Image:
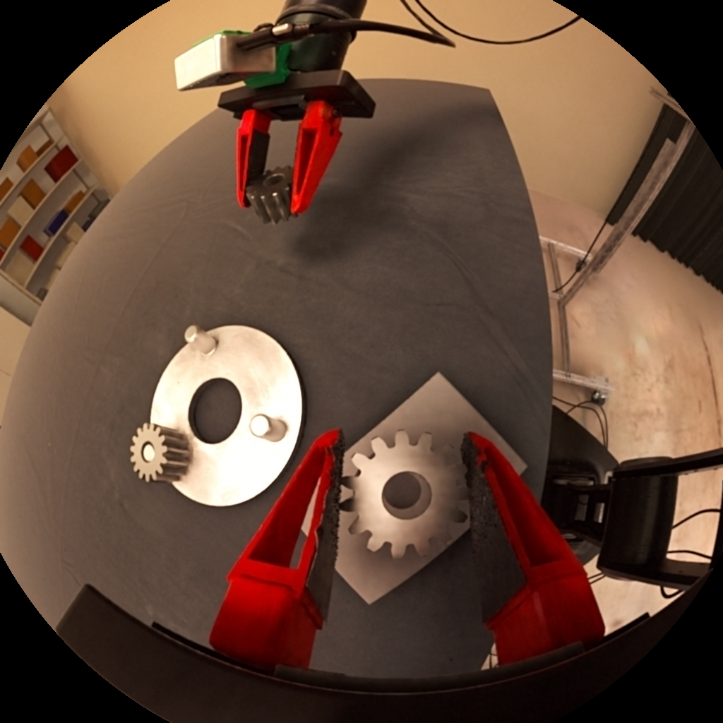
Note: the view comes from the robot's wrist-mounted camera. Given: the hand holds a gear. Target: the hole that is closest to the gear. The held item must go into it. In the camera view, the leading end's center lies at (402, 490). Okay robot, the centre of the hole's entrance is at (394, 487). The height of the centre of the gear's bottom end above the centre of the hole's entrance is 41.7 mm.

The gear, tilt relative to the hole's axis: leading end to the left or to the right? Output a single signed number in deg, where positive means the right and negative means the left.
-0.8
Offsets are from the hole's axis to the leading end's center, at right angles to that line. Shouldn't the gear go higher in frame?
No
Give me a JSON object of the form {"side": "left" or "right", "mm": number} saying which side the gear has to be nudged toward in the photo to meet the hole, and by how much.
{"side": "left", "mm": 2.6}
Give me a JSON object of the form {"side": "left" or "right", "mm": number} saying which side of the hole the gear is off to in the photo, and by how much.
{"side": "right", "mm": 2.6}
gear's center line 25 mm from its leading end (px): (406, 495)
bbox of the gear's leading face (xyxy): [349, 439, 454, 541]
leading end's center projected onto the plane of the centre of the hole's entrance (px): (399, 485)
